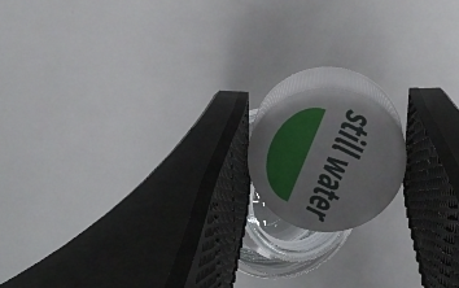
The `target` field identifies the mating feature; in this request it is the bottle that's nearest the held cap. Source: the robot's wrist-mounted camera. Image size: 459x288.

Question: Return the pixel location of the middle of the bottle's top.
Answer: (299, 202)

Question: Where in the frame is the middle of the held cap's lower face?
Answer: (327, 137)

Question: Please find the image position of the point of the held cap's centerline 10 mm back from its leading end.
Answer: (327, 158)

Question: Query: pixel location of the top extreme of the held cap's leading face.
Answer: (327, 66)

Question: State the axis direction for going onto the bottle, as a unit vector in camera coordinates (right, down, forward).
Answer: [-0.17, 0.21, 0.96]

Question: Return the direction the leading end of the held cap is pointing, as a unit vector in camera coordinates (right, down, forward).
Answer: [-0.01, -0.25, 0.97]

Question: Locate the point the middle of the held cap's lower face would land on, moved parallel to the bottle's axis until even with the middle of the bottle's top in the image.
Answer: (315, 141)

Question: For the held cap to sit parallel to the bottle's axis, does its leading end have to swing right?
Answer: no

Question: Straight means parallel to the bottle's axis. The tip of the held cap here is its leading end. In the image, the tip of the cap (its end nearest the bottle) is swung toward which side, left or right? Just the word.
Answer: right

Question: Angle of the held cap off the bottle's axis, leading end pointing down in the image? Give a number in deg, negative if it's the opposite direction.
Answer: -27

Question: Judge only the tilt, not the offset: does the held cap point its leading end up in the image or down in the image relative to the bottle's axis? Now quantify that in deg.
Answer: 27° up

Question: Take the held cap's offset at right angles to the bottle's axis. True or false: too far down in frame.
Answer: False

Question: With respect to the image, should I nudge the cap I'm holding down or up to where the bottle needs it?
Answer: down

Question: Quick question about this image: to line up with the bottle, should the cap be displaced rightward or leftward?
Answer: It should be displaced leftward.

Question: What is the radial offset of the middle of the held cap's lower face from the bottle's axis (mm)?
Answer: 14.6
